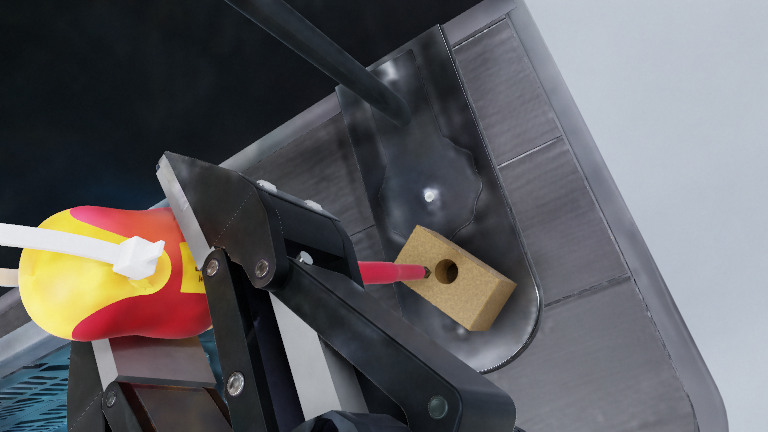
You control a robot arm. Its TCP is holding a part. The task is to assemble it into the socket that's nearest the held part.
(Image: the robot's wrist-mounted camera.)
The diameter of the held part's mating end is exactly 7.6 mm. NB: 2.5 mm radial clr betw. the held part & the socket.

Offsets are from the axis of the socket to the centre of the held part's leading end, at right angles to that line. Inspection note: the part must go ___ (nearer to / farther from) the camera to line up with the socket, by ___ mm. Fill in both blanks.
Nearer to, 8 mm
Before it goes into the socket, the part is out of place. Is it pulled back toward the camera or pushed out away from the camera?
Pushed out
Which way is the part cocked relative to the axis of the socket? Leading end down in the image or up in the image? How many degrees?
5 degrees up
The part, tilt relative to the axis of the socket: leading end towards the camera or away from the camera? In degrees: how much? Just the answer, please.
1 degree away
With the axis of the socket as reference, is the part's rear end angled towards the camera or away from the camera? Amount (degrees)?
1 degree towards
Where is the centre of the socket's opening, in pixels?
(446, 271)
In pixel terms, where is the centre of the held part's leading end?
(430, 272)
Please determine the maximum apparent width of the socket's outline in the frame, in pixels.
25
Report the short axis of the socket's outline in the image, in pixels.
23
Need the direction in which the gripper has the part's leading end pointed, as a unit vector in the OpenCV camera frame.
[0.44, 0.08, 0.89]
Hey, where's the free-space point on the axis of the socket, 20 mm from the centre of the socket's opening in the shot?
(431, 267)
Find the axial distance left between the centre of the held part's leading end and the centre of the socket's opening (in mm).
0
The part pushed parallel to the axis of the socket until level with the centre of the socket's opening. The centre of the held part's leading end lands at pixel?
(430, 272)
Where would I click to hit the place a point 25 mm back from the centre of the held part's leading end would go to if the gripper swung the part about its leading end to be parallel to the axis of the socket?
(410, 267)
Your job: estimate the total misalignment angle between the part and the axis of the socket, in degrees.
5
